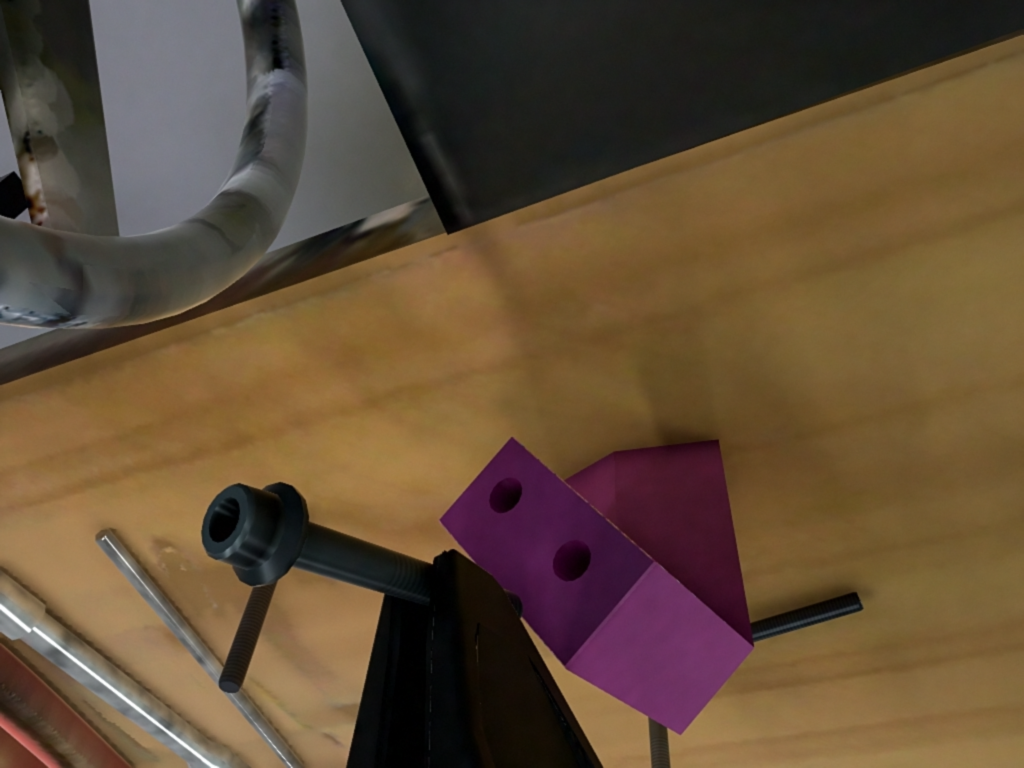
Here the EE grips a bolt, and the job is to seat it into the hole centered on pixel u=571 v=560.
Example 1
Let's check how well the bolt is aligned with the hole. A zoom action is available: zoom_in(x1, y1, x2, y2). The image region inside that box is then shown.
zoom_in(350, 418, 700, 768)
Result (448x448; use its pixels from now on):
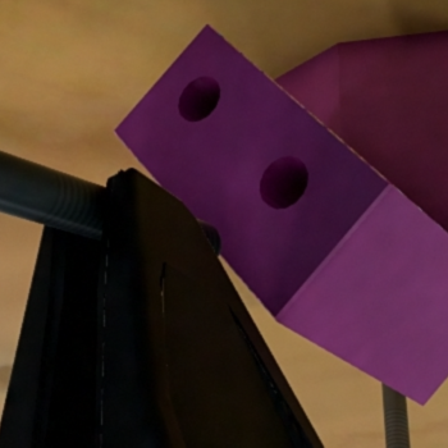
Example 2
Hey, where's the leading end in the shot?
(205, 246)
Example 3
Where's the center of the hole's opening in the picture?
(283, 182)
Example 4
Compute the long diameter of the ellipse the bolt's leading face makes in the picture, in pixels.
47 px
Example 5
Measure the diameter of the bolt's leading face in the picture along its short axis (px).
37 px
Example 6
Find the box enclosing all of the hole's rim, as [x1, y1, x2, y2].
[259, 156, 308, 208]
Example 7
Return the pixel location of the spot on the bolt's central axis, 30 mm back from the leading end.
(42, 194)
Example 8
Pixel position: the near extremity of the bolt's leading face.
(221, 257)
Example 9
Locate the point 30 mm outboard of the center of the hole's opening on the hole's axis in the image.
(157, 86)
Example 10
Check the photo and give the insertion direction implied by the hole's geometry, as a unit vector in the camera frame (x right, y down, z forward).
[0.54, 0.51, 0.67]
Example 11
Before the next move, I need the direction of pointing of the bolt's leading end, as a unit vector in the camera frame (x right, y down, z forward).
[0.57, 0.38, 0.73]
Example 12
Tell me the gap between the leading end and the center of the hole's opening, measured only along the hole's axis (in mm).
10.6 mm
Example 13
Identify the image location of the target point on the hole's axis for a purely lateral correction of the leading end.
(243, 151)
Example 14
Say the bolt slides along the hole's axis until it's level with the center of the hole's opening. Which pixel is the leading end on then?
(248, 273)
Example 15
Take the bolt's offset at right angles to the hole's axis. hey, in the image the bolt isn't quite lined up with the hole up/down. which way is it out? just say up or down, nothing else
down
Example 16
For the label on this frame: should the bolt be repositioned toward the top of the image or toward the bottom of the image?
Top
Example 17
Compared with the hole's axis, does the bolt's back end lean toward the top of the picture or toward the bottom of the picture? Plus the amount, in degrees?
Down, 8 deg
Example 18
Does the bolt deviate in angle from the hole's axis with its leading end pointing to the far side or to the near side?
Far side
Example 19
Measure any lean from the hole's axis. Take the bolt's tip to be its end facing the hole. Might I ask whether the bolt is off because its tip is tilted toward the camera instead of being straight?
No
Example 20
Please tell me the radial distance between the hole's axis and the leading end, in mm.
12.8 mm
